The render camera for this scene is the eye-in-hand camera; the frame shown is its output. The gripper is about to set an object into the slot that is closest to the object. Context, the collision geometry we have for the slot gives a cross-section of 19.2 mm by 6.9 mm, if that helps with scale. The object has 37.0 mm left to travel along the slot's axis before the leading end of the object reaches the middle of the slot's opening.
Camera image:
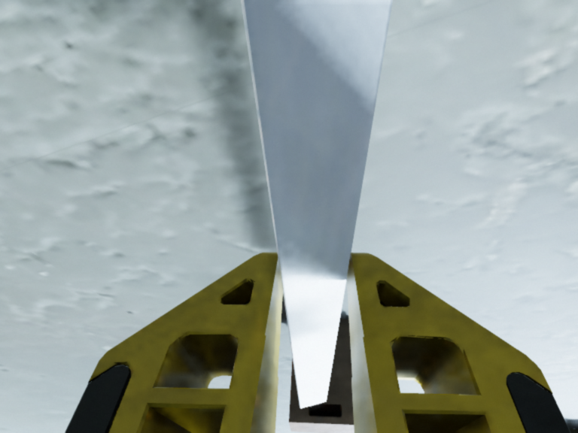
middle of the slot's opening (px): (325, 410)
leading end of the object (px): (312, 403)
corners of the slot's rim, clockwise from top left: (308, 403), (341, 404), (341, 417), (308, 415)
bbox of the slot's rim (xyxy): [308, 403, 341, 417]
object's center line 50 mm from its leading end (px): (313, 384)
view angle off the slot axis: 15°
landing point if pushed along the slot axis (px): (314, 421)
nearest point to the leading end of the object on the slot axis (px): (324, 391)
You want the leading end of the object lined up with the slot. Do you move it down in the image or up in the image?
up
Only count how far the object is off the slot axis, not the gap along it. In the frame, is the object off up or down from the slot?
down
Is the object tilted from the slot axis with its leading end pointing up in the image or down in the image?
up
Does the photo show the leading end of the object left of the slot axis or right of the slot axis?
left
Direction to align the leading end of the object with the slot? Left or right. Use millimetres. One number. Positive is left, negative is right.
-6.4
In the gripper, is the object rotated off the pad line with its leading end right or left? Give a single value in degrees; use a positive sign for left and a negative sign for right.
1
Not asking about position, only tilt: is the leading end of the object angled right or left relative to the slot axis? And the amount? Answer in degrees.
left, 1°
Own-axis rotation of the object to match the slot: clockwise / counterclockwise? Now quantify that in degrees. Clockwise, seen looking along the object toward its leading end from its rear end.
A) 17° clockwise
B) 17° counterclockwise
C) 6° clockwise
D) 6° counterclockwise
A
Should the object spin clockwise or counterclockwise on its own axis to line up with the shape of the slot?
clockwise
